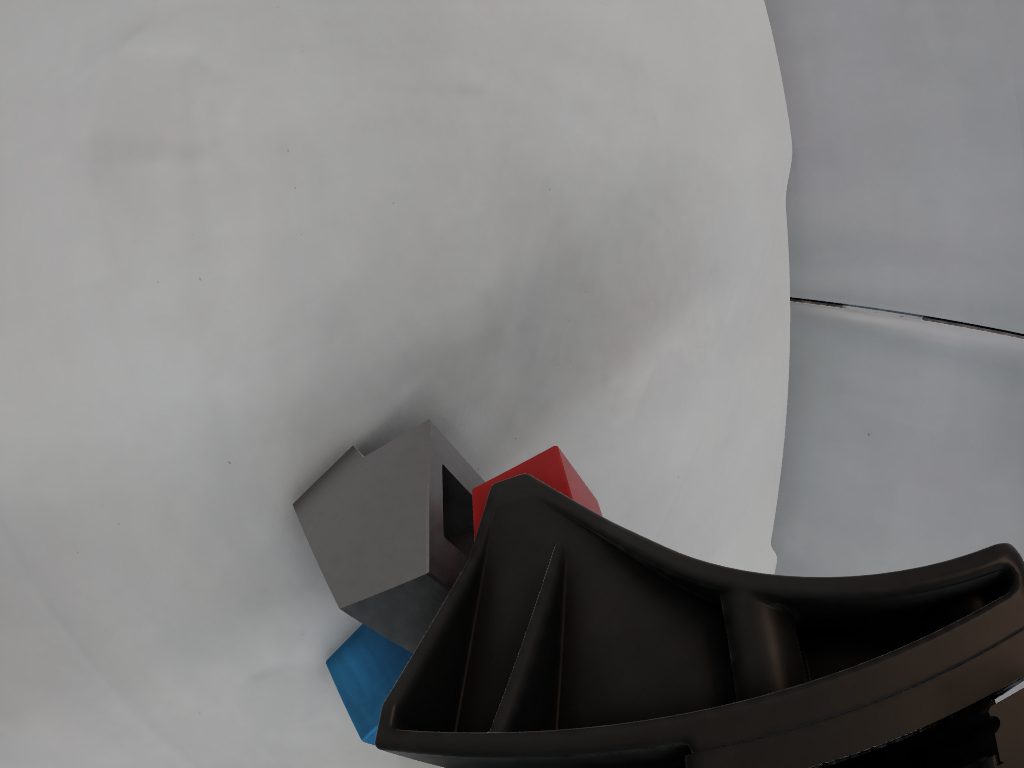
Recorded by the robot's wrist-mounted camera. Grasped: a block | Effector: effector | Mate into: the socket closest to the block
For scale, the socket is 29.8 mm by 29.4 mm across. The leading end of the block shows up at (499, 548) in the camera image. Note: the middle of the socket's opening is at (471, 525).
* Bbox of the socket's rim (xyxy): [442, 463, 502, 587]
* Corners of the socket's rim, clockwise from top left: (442, 463), (492, 516), (502, 587), (443, 537)
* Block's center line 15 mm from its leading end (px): (543, 528)
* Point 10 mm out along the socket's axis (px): (499, 511)
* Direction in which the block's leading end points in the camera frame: [-0.85, 0.50, 0.19]
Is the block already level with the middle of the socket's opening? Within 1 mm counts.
No
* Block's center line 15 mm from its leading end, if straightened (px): (543, 528)
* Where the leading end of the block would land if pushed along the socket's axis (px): (487, 554)
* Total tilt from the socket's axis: 1.3 deg
